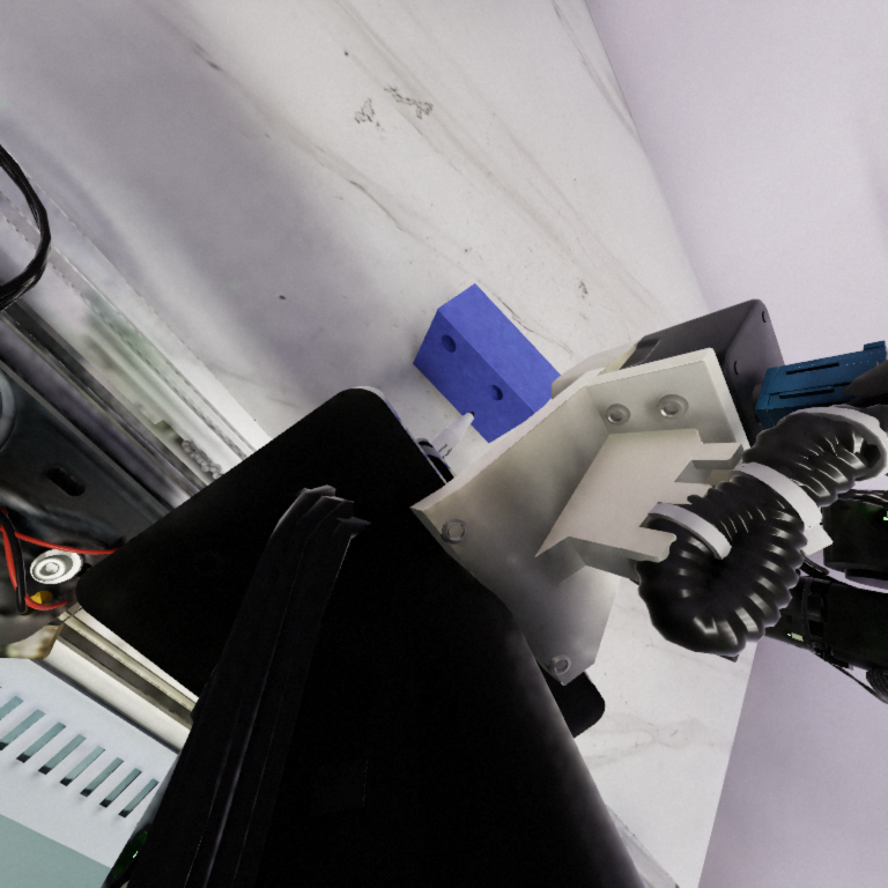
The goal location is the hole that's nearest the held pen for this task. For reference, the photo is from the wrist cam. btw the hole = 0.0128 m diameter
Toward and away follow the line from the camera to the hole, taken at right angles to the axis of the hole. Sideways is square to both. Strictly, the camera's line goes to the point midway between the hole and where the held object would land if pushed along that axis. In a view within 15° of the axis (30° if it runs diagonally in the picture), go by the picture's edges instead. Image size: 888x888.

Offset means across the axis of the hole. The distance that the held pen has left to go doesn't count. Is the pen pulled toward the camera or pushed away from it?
pushed
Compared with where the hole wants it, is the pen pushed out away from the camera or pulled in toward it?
Pushed out
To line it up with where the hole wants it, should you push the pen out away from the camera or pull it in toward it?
Pull in
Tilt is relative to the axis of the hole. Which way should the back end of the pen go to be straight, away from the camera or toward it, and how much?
Away from the camera, 7 degrees.
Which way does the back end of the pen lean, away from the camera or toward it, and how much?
Toward the camera, 7 degrees.
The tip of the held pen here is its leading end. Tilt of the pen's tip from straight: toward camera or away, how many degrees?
Away, 7°
